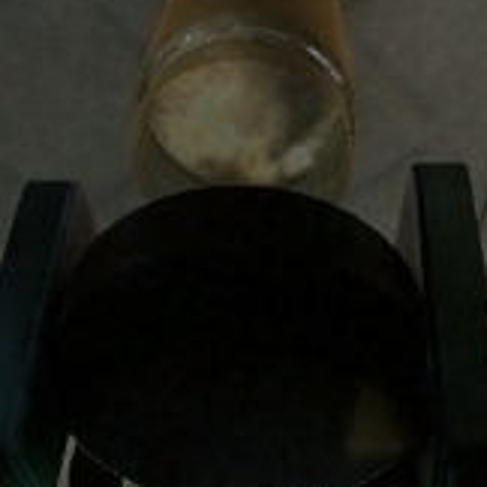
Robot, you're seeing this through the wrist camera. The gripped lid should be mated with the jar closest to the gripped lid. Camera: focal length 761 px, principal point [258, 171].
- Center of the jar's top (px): [241, 163]
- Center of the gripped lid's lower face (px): [243, 327]
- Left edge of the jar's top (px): [129, 153]
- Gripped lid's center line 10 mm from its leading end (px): [240, 393]
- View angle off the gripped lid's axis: 45.9°
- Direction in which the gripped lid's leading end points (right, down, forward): [0.02, -0.56, 0.83]
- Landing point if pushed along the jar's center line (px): [255, 175]
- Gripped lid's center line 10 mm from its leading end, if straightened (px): [239, 390]
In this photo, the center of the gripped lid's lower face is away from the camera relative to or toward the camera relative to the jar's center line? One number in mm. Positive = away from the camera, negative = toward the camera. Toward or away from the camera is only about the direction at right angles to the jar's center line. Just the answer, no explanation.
2.1
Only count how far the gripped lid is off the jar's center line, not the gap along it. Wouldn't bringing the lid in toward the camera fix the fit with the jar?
Yes
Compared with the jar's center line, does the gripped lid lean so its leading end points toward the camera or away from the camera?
Toward
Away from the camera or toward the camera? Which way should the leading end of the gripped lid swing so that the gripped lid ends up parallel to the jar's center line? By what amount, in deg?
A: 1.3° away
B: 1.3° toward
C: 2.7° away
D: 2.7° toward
C
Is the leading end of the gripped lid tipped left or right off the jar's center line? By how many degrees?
Left, 1.1°
